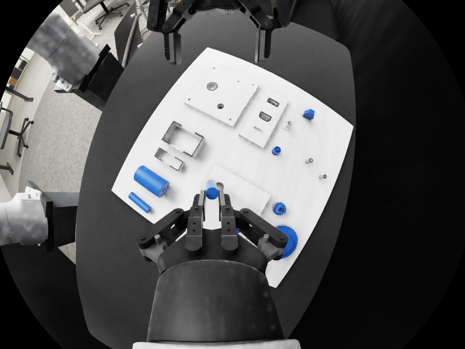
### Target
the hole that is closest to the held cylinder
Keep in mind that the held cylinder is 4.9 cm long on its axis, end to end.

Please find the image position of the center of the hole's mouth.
(218,187)

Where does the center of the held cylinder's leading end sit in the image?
(210,184)

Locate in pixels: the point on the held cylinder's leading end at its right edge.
(216,184)

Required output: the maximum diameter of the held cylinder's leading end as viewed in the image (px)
11

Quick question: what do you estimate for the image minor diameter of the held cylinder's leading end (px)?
10

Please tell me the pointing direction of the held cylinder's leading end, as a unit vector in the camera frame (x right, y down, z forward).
[-0.15, -0.16, 0.97]

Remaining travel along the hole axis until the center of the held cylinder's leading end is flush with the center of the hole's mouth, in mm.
Can't tell exactly when looking along the axis: roughly 10 to 39 mm. A look from the side would settle it.

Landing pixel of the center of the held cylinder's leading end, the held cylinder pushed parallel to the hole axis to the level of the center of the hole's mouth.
(212,185)

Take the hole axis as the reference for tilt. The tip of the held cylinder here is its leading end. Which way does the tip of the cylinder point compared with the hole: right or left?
Left

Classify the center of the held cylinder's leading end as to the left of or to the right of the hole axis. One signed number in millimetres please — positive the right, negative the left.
-10.5

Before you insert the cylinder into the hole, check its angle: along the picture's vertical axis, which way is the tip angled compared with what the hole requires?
Up

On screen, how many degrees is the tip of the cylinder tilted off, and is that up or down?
14°, up
